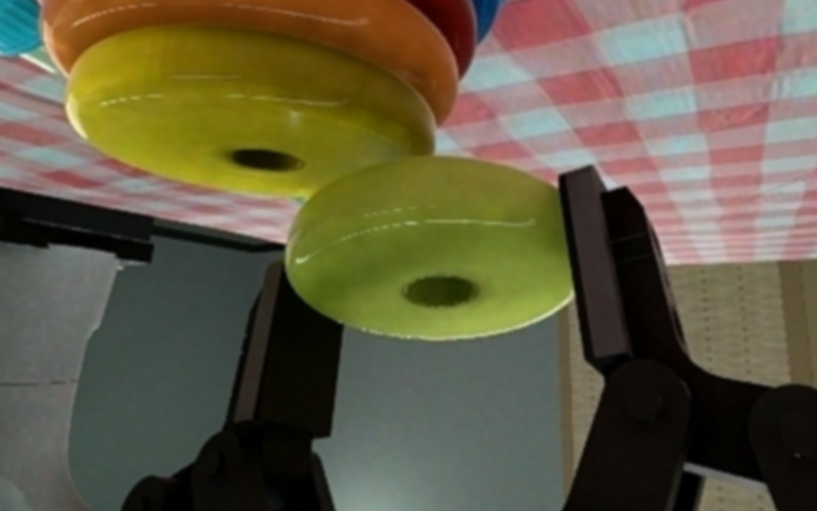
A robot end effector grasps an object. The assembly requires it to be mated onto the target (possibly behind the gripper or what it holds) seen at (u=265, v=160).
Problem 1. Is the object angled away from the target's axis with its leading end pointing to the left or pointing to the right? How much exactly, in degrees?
2 degrees right
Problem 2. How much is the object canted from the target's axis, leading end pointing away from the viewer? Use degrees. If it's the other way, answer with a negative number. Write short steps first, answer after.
If it were straight, the object would be seen about 80° from end-on
It's seen about 60° from end-on
Its tail end leans 80 - 60 = 20° toward the viewer, so its leading end points away from the viewer
Answer: 20
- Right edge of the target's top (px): (424, 173)
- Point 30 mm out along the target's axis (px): (247, 296)
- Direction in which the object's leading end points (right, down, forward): [-0.03, -0.80, 0.60]
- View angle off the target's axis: 73 degrees
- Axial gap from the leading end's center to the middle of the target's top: 14.8 mm
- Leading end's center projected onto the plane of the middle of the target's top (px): (442, 174)
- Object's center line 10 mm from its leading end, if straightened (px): (439, 278)
